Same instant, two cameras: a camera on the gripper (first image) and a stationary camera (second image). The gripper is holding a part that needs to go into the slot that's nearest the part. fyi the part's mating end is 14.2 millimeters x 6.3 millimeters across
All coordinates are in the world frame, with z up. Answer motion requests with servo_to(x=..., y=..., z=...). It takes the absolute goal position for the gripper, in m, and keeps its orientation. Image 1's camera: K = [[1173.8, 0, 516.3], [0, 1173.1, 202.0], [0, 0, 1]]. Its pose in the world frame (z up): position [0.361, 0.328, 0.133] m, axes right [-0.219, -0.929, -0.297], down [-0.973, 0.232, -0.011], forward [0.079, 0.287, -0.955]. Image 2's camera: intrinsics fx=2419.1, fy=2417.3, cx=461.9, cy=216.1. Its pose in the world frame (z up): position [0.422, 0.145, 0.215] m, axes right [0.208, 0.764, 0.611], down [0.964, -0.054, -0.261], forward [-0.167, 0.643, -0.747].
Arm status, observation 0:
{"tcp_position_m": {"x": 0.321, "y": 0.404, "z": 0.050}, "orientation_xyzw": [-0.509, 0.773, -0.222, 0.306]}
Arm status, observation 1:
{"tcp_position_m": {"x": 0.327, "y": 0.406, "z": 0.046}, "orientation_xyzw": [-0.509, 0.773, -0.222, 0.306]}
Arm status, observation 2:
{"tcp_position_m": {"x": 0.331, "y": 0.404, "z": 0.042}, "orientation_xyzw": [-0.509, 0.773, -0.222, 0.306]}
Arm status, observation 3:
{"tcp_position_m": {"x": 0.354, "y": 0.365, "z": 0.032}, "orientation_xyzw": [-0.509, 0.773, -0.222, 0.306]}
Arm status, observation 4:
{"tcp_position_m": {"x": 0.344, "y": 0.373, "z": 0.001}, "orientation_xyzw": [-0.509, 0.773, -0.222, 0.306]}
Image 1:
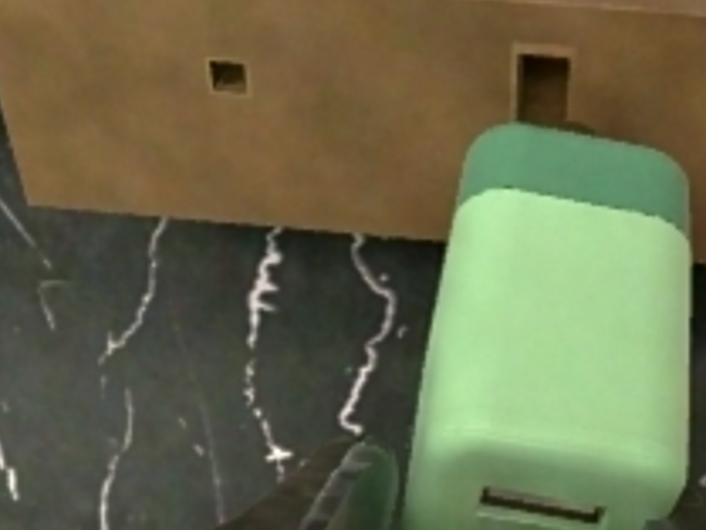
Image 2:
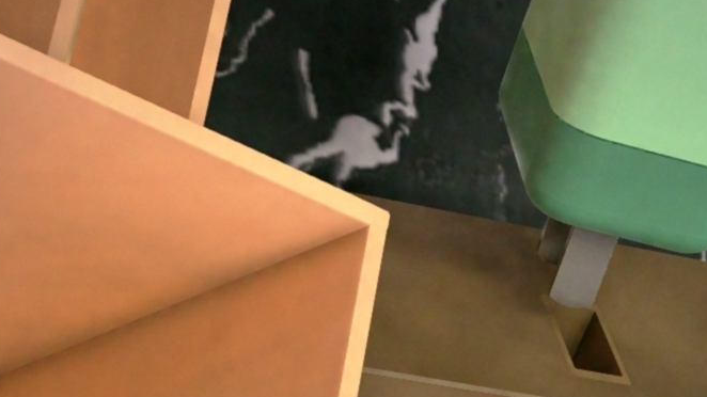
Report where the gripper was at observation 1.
{"x": 0.327, "y": 0.406, "z": 0.046}
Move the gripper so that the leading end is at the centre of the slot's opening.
servo_to(x=0.352, y=0.374, z=0.003)
